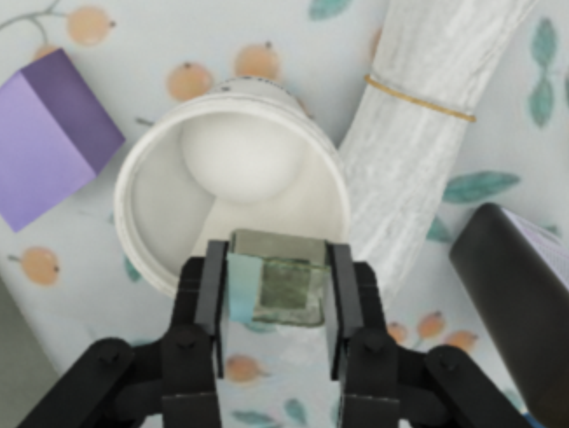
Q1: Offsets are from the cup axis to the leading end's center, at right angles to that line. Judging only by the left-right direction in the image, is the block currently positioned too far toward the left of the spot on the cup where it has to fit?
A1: No

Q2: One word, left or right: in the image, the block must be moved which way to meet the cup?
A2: left

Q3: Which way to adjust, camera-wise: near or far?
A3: Near.

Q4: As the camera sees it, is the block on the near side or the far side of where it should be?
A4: the far side

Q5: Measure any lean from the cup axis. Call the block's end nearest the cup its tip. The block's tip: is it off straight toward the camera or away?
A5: Toward, by 10°.

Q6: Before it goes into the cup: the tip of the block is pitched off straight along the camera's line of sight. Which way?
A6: Toward the lens

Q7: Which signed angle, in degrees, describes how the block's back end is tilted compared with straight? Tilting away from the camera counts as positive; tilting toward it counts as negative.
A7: +10°
